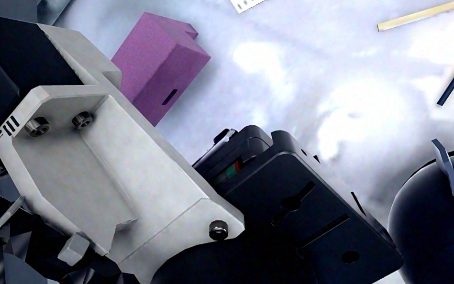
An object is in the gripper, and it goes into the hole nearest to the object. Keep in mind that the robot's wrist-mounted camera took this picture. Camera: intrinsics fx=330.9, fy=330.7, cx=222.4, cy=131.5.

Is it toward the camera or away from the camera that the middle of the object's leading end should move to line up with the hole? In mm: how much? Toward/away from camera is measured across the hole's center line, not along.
8.9 mm away
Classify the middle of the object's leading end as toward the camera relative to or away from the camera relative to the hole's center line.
toward
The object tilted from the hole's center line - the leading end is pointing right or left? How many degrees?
9° right
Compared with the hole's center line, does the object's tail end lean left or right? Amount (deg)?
9° left
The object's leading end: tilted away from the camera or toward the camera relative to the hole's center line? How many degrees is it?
4° away
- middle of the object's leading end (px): [220, 133]
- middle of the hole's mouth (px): [169, 97]
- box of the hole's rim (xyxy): [161, 88, 178, 105]
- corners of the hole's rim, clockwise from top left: [173, 88], [178, 89], [165, 105], [161, 105]
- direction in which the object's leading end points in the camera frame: [-0.54, -0.78, 0.31]
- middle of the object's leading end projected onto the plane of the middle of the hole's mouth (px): [174, 85]
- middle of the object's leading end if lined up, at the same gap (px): [213, 144]
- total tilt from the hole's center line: 10°
